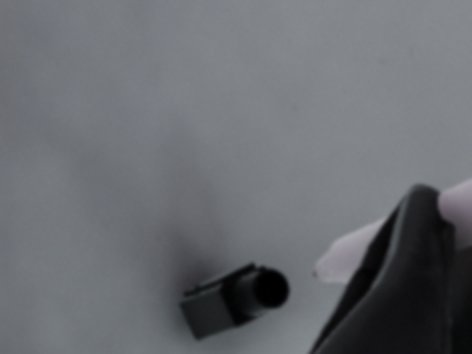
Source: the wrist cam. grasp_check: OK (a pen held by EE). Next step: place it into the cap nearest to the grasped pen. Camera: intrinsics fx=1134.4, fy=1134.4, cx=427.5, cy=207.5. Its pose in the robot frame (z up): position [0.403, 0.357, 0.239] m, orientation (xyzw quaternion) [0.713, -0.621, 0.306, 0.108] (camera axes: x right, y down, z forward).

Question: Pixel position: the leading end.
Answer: (317, 273)

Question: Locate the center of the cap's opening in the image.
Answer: (271, 288)

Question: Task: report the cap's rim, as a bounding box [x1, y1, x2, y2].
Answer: [256, 272, 286, 305]

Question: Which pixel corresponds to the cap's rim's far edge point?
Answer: (285, 283)

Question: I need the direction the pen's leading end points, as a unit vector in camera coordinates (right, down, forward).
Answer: [-0.42, 0.18, 0.89]

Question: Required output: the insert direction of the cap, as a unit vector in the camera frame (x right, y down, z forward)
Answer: [-0.57, 0.23, 0.79]

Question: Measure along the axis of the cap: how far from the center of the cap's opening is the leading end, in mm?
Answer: 26.5 mm

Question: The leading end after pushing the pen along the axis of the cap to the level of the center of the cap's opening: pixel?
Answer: (258, 294)

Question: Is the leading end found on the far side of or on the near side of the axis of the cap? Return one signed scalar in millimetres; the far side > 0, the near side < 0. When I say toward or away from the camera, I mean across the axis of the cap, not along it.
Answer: -3.6

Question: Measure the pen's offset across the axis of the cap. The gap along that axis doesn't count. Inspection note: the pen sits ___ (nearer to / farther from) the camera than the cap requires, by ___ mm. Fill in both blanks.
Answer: Nearer to, 3.6 mm

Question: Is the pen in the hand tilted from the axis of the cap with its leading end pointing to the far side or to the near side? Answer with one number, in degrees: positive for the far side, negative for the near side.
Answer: 11

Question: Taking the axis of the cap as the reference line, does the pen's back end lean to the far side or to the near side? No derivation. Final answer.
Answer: Near side

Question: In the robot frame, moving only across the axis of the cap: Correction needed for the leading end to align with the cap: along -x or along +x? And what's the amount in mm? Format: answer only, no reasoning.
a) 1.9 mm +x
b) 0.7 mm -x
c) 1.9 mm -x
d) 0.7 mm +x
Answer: a

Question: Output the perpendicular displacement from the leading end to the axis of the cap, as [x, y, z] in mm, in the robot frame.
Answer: [1.9, -3.0, 0.0]

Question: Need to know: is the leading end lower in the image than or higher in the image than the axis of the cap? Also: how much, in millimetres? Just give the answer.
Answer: Lower, 0.3 mm

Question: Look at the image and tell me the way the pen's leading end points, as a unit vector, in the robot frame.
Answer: [0.08, -0.17, -0.98]
